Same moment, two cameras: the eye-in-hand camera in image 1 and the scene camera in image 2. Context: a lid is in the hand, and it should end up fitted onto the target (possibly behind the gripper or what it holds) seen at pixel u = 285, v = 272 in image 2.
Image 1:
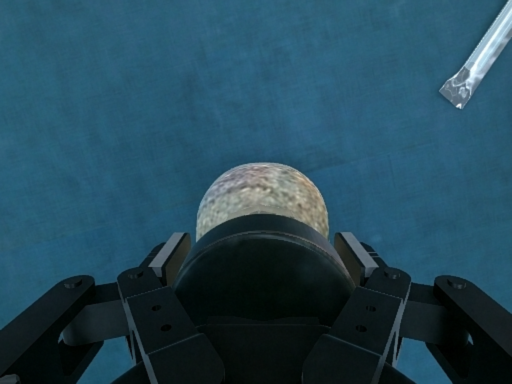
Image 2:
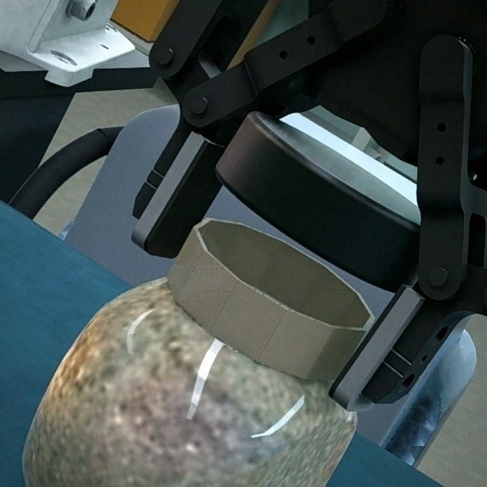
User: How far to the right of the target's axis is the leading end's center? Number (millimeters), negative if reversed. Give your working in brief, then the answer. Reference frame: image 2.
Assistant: Leading end at [310, 231], target at [285, 272]
Gap along the axis ≈ 14.3 mm
Pushed straight on, it lands at [286, 273]
Its miss has a component of 1.9 px right
Scale that way ≈ 3.49 px/mm
Offset = 1.9 / 3.49 = 0.5 mm
Final answer: +0.5
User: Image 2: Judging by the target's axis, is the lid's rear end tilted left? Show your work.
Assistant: Leading end at [310, 231]
20 mm back along its center line: [348, 172]
If it were straight, that would be at [344, 171]
The difference has a component of 3.8 px right
At about 3.56 px/mm, that's 3.8 / 3.56 = 1.1 mm
Its rear end leans asin(1.1 / 20) = 3° that way, so its leading end points left
Final answer: no
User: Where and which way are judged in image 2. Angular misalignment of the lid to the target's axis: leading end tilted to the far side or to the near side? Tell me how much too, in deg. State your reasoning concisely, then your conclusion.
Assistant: Leading end at [310, 231]
20 mm back along its center line: [348, 172]
If it were straight, that would be at [344, 171]
The difference has a component of 1.8 px to the far side
At about 0.77 px/mm, that's 1.8 / 0.77 = 2.3 mm
Its rear end leans asin(2.3 / 20) = 7° that way, so its leading end points to the near side
Final answer: 7 degrees to the near side
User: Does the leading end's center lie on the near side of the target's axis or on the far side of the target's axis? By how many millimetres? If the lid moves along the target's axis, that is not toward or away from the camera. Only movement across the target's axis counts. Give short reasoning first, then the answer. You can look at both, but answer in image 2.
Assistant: Image 2: leading end at [310, 231], target at [285, 272]
Image 1: leading end at [262, 291], target at [263, 276]
Let g be the gap along the axis, d the offset away from image 2's camera, and s the offset to the right in image 2
s ≈ 0.6 mm
In image 2 it looks 13.7 mm out along the axis: 0.96 g + 0.29 d = 13.7
In image 1 it looks 5.7 mm out along the axis: 0.38 g + 0.86 d + 0.34 s = 5.7
Solving: g = 14.2 mm, d = 0.1 mm
Final answer: 0.1 mm to the far side
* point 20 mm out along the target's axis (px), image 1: [264, 297]
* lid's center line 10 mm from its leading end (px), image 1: [262, 307]
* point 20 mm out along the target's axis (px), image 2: [318, 213]
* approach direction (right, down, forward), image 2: [-0.47, 0.84, 0.28]
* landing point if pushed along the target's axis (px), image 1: [262, 277]
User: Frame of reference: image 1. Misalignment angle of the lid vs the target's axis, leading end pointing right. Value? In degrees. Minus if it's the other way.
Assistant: 0
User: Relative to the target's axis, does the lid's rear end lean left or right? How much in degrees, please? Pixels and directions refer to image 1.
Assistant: 0 degrees
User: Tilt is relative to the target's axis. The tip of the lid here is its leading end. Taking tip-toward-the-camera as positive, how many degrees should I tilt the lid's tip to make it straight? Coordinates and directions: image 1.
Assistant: -7 degrees
